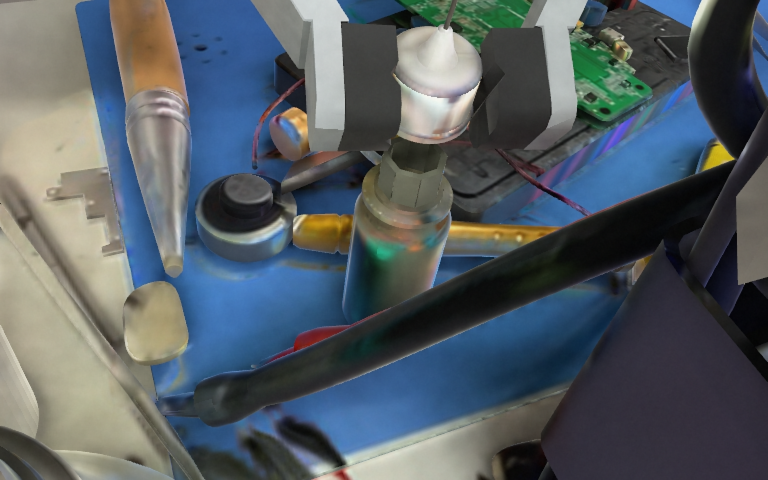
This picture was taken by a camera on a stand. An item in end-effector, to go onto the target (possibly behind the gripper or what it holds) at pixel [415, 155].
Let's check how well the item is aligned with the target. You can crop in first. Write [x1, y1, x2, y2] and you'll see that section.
[260, 0, 590, 330]
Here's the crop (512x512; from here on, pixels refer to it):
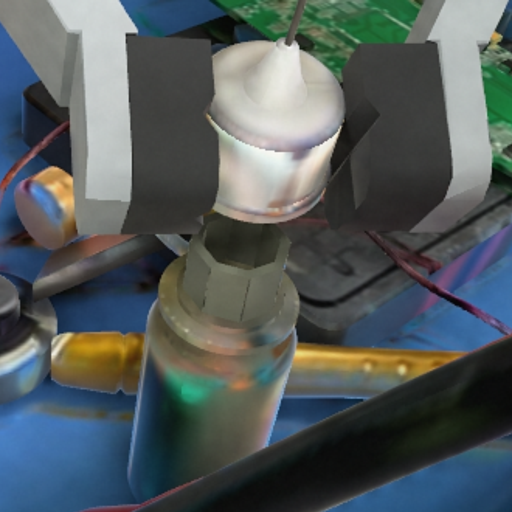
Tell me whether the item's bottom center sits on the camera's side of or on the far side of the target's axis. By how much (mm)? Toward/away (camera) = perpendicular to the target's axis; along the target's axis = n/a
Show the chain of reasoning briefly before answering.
Bottom at (252, 161), target at (240, 241)
Gap along the axis ≈ 11.2 mm
Pushed straight on, it lands at (239, 228)
Its miss has a component of 12.8 px away from the camera
Scale that way ≈ 4.93 px/mm
Offset = 12.8 / 4.93 = 2.6 mm
So: 2.6 mm to the far side
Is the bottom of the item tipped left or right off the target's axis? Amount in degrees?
3° left
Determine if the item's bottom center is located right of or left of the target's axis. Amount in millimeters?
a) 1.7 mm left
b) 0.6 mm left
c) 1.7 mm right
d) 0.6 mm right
b
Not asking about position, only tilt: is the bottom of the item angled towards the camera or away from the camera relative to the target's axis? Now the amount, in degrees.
10° away
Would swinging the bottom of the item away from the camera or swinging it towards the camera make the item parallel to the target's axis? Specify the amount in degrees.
10° towards
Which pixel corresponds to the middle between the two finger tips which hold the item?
(280, 228)
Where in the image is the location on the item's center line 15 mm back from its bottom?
(279, 73)
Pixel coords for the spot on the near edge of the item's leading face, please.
(239, 220)
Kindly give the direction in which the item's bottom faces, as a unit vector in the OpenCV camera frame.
[-0.15, 0.50, 0.85]
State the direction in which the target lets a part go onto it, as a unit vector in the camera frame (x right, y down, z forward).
[-0.12, 0.65, 0.75]
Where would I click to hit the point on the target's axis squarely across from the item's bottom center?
(254, 175)
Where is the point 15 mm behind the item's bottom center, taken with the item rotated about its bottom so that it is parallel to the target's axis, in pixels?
(274, 58)
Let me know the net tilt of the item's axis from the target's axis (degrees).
10
